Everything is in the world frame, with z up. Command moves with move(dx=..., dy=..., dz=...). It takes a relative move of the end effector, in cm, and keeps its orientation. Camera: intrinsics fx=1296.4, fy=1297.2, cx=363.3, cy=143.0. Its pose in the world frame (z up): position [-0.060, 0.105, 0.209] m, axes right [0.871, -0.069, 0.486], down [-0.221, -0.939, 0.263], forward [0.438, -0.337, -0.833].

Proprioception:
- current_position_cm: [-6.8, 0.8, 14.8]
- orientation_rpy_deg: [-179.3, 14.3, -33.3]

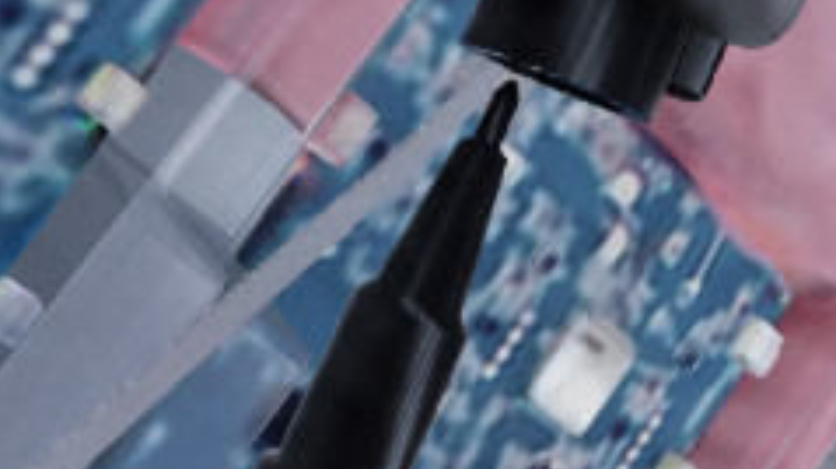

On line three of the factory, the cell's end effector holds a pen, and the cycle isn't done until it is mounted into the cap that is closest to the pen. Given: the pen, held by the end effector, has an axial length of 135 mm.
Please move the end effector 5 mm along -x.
move(dx=-0.5, dy=0.0, dz=0.0)
